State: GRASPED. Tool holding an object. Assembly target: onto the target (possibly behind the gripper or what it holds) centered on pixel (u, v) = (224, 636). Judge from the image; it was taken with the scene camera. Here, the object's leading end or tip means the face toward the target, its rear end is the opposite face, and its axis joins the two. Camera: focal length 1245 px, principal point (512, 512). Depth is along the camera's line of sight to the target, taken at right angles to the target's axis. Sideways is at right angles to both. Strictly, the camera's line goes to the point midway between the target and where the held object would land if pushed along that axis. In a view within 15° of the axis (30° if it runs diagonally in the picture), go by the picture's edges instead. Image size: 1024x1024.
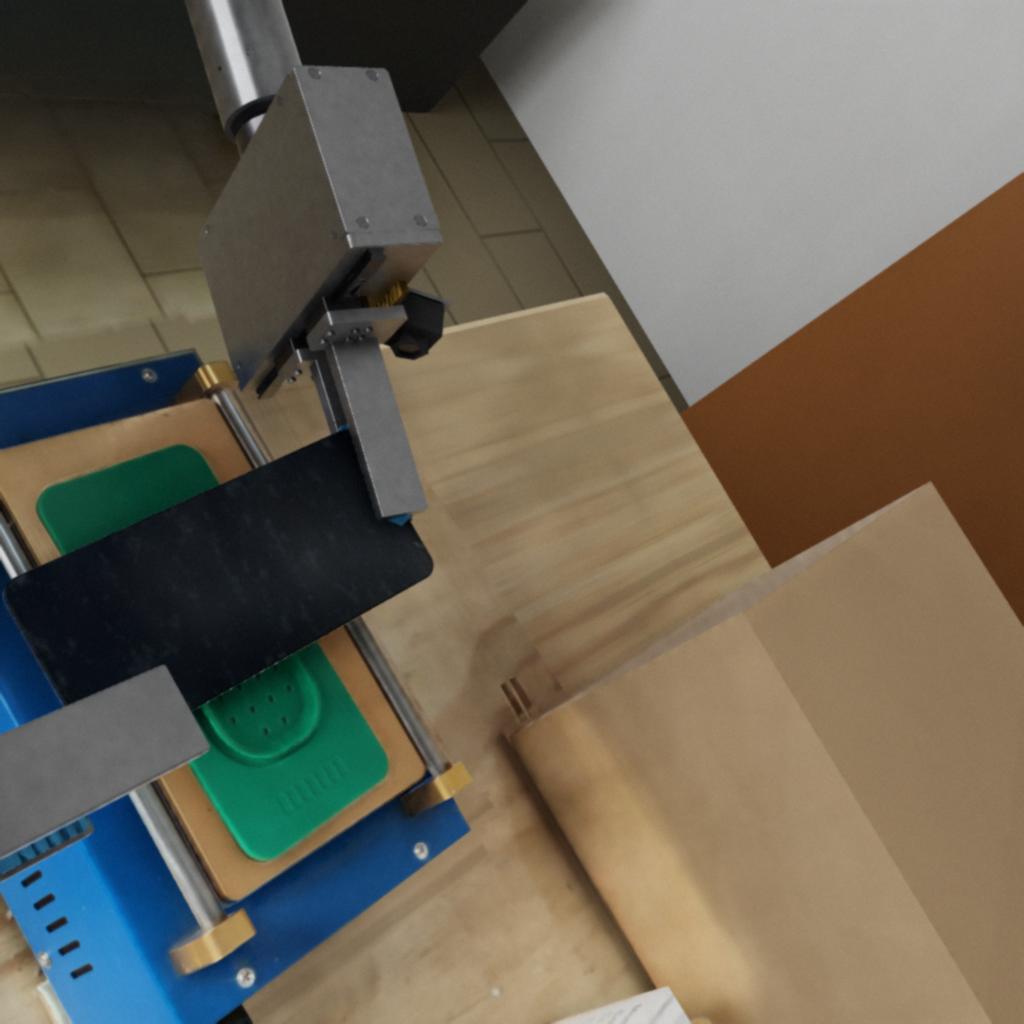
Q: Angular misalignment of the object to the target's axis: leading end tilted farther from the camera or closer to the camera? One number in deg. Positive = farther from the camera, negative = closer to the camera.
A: 15
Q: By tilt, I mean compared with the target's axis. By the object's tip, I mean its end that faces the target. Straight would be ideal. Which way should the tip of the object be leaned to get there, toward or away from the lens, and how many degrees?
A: Toward the lens, 15°
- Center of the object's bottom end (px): (235, 580)
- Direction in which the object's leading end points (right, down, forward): [-0.48, 0.32, 0.82]
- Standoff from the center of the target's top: 24 mm
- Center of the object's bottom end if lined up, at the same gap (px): (252, 614)
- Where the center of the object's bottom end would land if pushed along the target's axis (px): (208, 603)
